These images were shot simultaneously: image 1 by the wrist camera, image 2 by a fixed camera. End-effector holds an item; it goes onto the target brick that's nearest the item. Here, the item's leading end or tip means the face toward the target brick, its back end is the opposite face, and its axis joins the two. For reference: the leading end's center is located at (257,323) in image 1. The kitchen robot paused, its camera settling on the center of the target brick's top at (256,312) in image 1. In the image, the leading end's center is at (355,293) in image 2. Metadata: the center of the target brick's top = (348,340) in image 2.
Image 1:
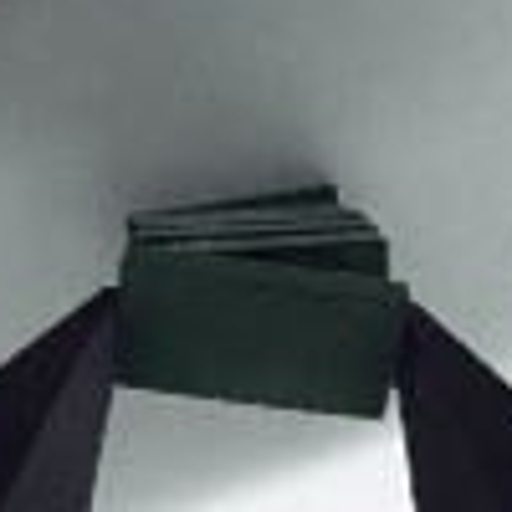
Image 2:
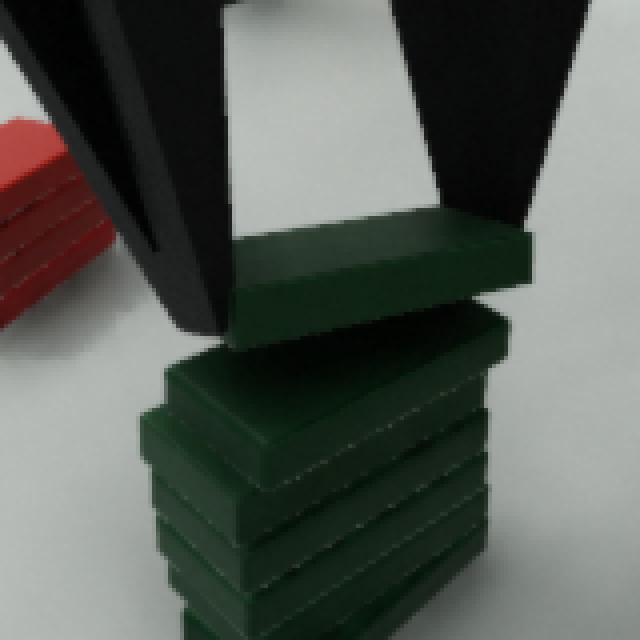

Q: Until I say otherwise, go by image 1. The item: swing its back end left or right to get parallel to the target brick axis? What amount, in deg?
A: 9° right
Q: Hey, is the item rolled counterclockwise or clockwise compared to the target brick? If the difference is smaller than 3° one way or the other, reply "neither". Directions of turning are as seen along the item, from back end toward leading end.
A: clockwise
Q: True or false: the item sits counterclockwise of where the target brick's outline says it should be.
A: False.
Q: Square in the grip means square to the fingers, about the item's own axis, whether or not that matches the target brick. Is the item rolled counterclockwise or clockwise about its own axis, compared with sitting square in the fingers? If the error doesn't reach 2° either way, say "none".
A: clockwise
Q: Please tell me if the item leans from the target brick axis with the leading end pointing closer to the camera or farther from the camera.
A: closer
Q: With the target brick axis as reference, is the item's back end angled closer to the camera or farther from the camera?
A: farther
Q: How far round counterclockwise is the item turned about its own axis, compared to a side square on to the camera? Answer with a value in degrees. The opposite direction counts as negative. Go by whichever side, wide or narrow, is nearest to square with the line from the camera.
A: -7
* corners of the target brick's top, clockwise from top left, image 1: (117,255), (386,237), (388,365), (129,385)
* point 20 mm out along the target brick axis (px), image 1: (268,354)
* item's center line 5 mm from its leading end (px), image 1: (257,340)
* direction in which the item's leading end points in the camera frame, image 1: [-0.06, -0.36, 0.93]
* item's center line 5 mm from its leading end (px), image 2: (354,255)
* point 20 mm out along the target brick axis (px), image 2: (354,202)
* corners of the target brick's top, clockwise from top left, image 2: (158,365), (409,259), (517,317), (266,450)
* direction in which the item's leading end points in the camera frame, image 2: [0.00, 0.99, 0.16]
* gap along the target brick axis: 7 mm
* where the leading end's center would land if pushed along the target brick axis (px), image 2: (353,340)
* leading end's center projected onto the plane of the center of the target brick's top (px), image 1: (254,310)
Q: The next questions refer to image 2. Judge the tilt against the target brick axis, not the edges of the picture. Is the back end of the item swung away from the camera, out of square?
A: Yes
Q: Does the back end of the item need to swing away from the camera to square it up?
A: No
